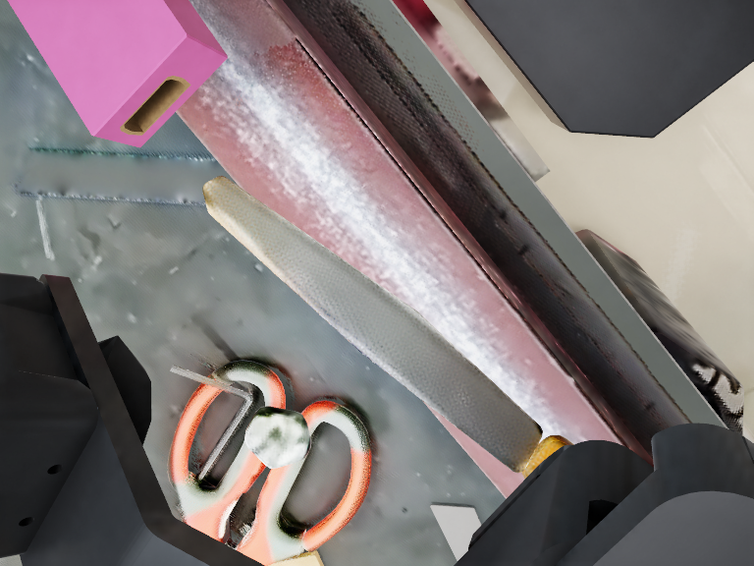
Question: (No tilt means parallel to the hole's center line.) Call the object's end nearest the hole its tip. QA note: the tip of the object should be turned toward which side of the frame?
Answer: Right
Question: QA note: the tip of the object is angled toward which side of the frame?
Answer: Left
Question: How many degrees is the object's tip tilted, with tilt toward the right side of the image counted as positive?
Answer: -16°
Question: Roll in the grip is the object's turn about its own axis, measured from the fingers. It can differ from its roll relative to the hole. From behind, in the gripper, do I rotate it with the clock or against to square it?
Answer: against
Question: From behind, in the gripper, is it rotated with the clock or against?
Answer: with
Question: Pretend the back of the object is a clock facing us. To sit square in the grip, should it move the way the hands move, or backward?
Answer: It should move backward, 16°.
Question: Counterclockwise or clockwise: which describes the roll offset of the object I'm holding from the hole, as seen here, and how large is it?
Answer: Clockwise, 10°.
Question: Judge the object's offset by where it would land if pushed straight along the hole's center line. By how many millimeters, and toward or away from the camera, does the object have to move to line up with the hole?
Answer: 2.0 mm toward the camera.
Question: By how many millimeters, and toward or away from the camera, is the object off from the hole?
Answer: 2.0 mm away from the camera.
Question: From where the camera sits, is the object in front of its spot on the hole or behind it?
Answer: behind
